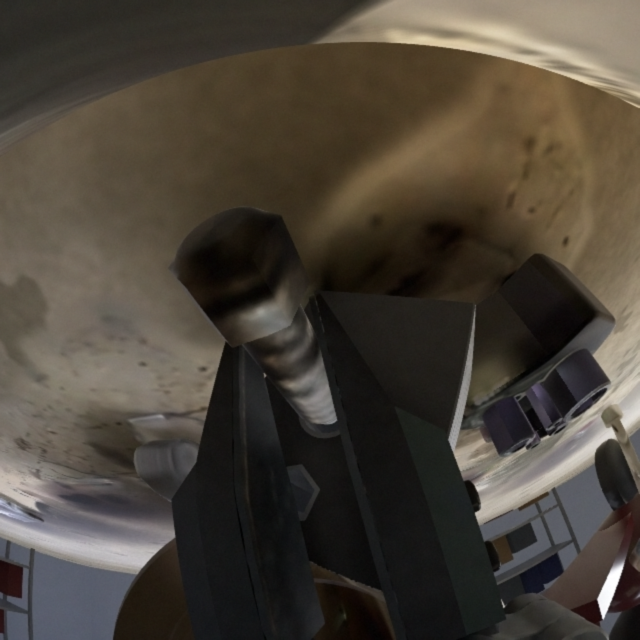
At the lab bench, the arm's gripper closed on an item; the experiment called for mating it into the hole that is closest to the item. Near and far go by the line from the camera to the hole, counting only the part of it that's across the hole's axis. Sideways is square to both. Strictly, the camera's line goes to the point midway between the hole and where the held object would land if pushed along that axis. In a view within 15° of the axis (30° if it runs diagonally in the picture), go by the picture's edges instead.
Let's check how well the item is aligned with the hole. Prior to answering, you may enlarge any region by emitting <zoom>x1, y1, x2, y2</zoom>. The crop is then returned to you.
<zoom>230, 310, 420, 500</zoom>
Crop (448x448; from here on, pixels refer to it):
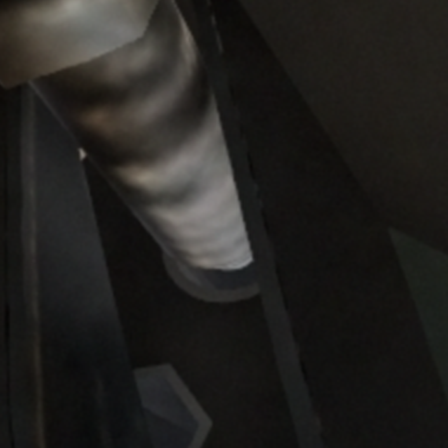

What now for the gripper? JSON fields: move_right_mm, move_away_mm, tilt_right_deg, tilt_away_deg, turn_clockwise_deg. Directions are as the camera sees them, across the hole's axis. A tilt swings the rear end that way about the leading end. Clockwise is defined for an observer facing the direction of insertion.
{"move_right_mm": 0.5, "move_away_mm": 2.7, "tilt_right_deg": -1, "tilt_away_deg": 0, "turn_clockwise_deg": 0}

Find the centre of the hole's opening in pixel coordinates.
(231, 232)

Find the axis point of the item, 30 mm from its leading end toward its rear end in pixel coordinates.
(122, 74)

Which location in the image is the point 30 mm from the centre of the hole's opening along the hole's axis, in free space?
(113, 67)

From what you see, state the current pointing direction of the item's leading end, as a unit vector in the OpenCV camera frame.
[0.31, 0.66, 0.69]

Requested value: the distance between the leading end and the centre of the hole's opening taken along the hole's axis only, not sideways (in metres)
0.0016 m

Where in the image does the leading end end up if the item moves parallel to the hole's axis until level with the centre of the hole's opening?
(239, 252)
